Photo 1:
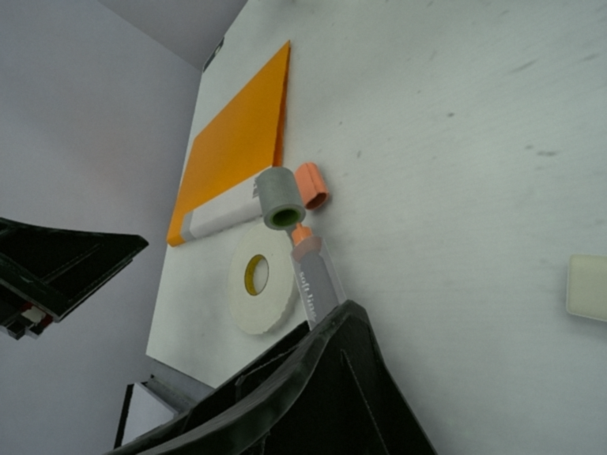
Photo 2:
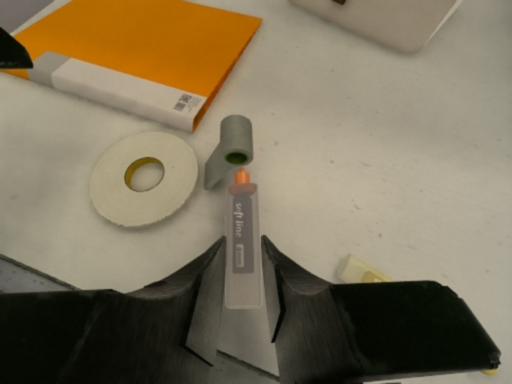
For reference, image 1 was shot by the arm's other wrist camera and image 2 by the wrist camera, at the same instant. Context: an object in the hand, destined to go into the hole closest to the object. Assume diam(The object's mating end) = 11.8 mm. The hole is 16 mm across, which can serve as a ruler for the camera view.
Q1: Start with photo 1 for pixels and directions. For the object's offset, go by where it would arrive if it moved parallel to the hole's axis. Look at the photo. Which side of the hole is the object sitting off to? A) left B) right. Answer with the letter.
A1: B
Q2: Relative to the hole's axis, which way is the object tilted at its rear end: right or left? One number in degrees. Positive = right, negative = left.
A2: 1
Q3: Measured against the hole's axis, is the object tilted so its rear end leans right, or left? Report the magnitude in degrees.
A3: Right, 1 degree
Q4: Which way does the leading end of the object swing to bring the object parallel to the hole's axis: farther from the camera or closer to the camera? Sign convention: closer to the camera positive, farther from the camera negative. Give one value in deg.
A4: -2
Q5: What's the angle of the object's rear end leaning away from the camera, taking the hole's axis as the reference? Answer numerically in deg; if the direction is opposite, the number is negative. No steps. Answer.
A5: 2
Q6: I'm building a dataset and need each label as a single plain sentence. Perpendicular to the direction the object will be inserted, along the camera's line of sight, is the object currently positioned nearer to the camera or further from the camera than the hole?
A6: It is positioned further from the camera.
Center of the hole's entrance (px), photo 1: (285, 218)
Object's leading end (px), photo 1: (298, 223)
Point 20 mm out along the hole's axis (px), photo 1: (292, 245)
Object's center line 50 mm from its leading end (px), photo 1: (324, 303)
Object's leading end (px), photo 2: (242, 167)
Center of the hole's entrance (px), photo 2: (236, 158)
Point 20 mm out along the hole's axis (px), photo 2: (236, 181)
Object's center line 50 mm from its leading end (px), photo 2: (242, 229)
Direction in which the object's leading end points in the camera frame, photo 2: [-0.04, -0.94, 0.35]
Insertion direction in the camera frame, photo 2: [-0.04, -0.92, 0.38]
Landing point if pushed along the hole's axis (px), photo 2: (241, 162)
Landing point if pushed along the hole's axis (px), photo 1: (296, 217)
